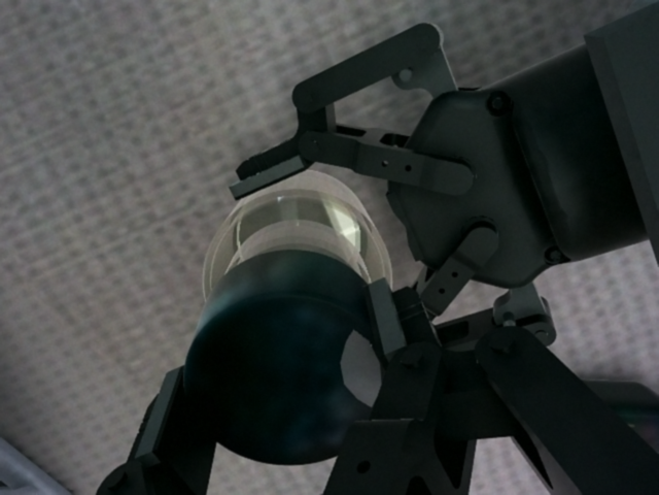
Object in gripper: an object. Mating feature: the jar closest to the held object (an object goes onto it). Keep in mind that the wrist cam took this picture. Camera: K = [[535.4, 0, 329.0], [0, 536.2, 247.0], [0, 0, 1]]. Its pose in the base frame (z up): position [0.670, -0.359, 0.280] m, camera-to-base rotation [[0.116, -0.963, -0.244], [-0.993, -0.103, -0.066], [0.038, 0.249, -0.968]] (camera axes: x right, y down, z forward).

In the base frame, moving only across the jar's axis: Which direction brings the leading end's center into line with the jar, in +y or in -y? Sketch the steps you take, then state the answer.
Move right ≈ 0.8 mm, along [0.04, -1.00, 0.00]
Move away from the camera ≈ -3.4 mm, along [-1.00, -0.04, 0.00]
y: 0.8 × -1.0 + -3.4 × -0.04 = -0.7 mm
So: -y

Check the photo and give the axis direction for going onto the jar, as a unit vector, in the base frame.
[0.00, 0.00, -1.00]

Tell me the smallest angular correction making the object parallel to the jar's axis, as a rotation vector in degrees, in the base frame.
[-1, 9, 0]

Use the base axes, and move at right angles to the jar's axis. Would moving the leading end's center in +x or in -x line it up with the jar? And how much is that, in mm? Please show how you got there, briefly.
Move right ≈ 0.8 mm, along [0.04, -1.00, 0.00]
Move away from the camera ≈ -3.4 mm, along [-1.00, -0.04, 0.00]
x: 0.8 × 0.04 + -3.4 × -1.0 = 3.4 mm
So: 3.4 mm +x

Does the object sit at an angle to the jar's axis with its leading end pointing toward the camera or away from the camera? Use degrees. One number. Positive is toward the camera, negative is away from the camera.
9

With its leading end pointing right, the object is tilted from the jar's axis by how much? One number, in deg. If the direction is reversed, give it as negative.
-1

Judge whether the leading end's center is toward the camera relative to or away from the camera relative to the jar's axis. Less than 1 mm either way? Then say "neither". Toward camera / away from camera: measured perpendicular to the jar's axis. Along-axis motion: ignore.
away

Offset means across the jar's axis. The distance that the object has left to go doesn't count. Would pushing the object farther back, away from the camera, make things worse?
Yes

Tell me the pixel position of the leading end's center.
[292, 332]

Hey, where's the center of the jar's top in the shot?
[296, 315]

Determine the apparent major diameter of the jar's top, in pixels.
165

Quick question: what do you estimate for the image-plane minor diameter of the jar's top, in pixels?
153

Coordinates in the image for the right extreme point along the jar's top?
[378, 320]

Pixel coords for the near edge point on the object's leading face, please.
[298, 249]

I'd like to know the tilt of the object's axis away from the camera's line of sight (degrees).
33

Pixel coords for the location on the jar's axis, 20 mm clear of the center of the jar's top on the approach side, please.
[294, 340]

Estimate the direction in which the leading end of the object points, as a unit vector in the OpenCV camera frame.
[-0.04, -0.40, 0.92]

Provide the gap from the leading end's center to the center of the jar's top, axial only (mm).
6.0

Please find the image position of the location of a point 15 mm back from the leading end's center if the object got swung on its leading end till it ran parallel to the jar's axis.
[291, 352]

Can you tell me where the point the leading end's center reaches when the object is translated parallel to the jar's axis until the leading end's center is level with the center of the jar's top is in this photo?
[293, 325]

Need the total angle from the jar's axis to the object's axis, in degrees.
9
